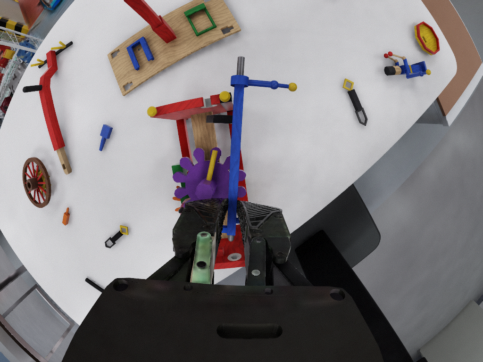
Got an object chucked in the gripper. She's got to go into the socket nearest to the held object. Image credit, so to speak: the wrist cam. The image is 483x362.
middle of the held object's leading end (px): (230, 240)
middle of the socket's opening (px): (234, 257)
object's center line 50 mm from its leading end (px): (233, 191)
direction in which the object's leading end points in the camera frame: [-0.06, 0.97, 0.25]
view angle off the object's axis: 59.2°
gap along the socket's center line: 26 mm
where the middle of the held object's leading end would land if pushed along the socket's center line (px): (234, 261)
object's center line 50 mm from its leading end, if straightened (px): (222, 192)

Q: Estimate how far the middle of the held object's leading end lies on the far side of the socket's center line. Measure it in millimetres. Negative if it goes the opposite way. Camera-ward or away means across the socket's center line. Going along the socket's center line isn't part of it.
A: -9

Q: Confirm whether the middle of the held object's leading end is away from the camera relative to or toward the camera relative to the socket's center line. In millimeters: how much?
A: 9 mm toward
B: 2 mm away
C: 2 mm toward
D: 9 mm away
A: A

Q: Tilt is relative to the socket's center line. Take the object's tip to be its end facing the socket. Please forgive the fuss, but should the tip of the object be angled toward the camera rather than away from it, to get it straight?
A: Yes

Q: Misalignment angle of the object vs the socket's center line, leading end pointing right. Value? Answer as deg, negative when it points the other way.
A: -11.3
